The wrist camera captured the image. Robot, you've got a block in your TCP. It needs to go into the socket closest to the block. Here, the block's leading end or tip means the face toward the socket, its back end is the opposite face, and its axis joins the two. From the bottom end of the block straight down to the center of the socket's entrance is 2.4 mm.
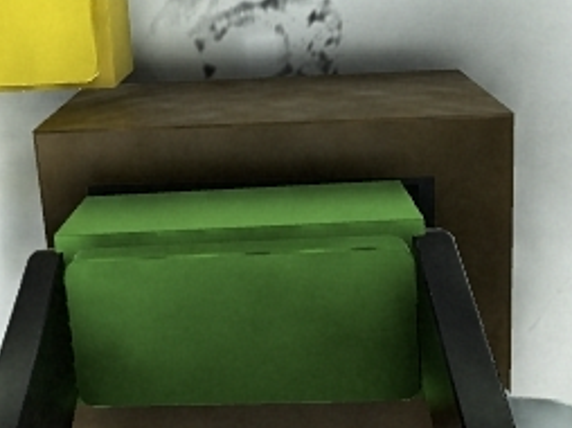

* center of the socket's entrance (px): [260, 261]
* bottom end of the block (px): [245, 263]
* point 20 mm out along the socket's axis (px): [258, 322]
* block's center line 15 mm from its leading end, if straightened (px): [241, 308]
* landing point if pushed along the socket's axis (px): [246, 257]

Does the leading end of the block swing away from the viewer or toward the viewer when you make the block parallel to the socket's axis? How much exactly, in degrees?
4.7 degrees toward

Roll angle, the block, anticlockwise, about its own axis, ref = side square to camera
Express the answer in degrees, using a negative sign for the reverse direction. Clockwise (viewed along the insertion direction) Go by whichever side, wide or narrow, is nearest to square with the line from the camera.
9.4

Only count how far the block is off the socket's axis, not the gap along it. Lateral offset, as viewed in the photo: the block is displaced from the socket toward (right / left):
Left

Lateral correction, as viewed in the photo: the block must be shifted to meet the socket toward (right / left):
Right

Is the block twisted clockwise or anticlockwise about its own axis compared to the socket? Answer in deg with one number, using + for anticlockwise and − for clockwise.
1.3
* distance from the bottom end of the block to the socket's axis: 3.2 mm
